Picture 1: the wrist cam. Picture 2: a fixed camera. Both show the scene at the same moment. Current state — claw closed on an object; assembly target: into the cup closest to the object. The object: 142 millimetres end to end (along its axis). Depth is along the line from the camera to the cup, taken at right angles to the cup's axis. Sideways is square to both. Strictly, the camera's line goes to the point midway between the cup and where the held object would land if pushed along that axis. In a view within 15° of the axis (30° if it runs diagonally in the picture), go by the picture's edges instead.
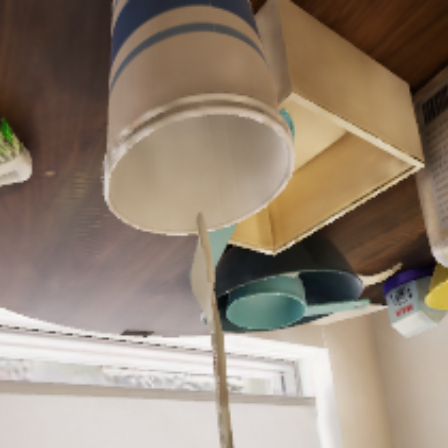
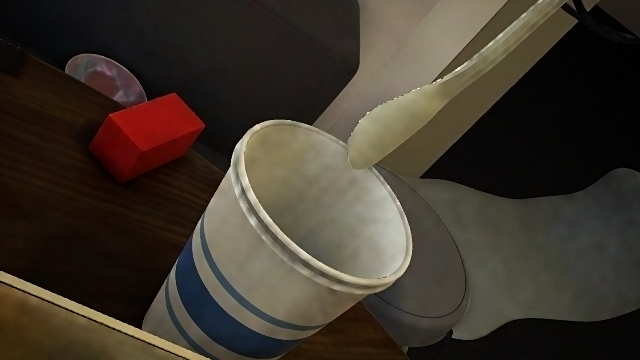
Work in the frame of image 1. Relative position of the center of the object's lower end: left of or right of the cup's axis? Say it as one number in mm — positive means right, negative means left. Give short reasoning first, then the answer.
Leading end at (201, 227), cup at (196, 184)
Gap along the axis ≈ 19.5 mm
Pushed straight in, it lands at (197, 189)
Its miss has a component of 0.4 px right
Scale that way ≈ 2.18 px/mm
Offset = 0.4 / 2.18 = 0.2 mm
So: 0.2

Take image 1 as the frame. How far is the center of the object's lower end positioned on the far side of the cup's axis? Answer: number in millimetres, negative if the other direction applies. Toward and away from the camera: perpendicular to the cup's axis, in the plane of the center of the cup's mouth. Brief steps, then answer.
Image 1: leading end at (201, 227), cup at (196, 184)
Image 2: leading end at (352, 167), cup at (330, 196)
Let g be the gap along the axis, d the offset away from image 1's camera, and s the offset to the right in image 1
s ≈ 0.2 mm
In image 1 it looks 18.4 mm out along the axis: 0.83 g + 0.56 d = 18.4
In image 2 it looks 14.5 mm out along the axis: 0.84 g - 0.5 d - 0.19 s = 14.5
Solving: g = 19.6 mm, d = 3.8 mm
So: 3.8

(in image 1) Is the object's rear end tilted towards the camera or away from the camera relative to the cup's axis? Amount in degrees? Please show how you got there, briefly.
If it were straight, the object would be seen about 61° from end-on
It's seen about 39° from end-on
Its rear end leans 61 - 39 = 22° towards the camera, so its leading end points away from the camera
So: 22 degrees towards
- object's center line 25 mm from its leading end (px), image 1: (206, 265)
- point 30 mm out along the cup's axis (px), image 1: (203, 244)
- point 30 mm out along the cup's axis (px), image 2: (373, 149)
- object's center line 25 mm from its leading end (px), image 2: (400, 128)
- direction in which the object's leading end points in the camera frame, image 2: [-0.76, 0.62, 0.20]
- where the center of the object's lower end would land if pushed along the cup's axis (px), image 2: (324, 197)
